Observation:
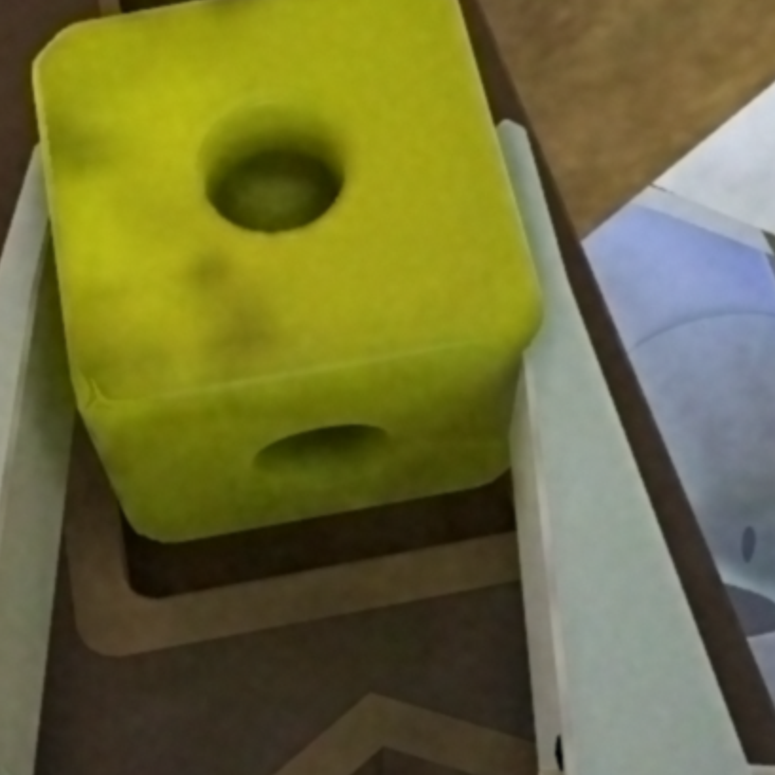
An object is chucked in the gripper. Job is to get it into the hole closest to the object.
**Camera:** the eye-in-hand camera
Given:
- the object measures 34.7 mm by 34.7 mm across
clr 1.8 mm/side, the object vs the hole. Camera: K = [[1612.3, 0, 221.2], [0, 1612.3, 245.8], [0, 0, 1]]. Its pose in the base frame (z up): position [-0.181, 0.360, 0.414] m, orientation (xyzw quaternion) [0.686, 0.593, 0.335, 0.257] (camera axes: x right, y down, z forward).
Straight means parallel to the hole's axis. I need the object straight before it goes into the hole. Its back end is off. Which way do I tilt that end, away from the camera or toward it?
Away from the camera.

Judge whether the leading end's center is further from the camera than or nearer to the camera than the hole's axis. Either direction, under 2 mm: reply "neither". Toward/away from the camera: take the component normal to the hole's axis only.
neither

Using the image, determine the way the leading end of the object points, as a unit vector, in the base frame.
[0.98, 0.05, -0.21]

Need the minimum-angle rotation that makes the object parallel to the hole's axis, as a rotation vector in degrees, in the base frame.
[0, -12, -3]

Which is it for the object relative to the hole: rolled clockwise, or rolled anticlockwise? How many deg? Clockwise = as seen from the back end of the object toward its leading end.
clockwise, 1.5 degrees

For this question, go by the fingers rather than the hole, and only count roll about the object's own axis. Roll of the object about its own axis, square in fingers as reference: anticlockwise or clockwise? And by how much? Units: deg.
anticlockwise, 10.4 degrees

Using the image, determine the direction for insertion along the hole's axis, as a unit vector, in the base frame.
[1.00, 0.00, 0.00]

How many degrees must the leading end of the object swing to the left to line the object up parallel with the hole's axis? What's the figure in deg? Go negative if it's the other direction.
1.1
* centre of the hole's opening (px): [296, 392]
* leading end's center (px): [292, 348]
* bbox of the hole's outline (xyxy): [79, 213, 546, 604]
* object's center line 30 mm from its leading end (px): [275, 193]
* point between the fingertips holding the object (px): [283, 190]
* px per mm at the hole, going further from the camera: 8.5
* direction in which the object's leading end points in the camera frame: [0.08, 0.46, 0.89]
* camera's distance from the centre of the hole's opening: 15.8 cm
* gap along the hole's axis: 6.9 mm
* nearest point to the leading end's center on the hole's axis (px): [293, 350]
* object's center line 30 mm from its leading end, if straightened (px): [278, 125]
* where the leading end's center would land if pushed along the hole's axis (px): [295, 390]
